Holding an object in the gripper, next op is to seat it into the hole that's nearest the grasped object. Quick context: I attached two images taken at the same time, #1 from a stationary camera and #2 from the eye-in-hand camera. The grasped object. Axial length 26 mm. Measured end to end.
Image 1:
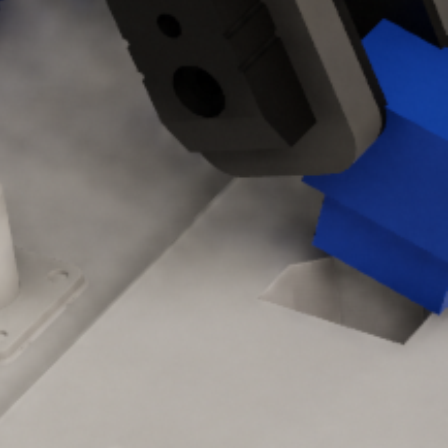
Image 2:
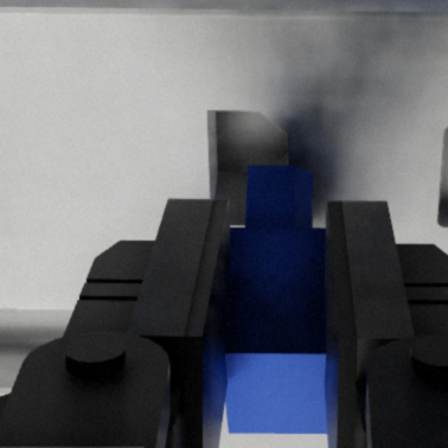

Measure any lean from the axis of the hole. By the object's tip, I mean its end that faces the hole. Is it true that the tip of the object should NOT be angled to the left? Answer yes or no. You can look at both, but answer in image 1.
yes
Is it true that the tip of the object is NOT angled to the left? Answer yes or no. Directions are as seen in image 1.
no
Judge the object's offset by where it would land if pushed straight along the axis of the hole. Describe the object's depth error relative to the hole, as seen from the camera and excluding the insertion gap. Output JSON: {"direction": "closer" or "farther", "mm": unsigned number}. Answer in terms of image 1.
{"direction": "farther", "mm": 2.0}
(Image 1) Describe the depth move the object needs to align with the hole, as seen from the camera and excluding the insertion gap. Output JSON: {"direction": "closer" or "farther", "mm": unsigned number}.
{"direction": "closer", "mm": 2.0}
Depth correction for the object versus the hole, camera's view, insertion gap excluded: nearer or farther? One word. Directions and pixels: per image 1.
nearer
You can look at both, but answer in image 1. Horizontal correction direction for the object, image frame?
left
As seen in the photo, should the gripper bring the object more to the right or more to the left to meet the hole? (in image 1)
It should bring it more to the left.
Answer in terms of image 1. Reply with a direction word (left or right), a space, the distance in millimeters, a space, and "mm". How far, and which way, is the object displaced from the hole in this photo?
right 4.7 mm
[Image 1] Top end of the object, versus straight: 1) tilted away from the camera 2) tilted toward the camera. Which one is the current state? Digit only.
2
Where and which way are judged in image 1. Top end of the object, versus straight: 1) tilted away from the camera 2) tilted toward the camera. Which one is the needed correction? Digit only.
1
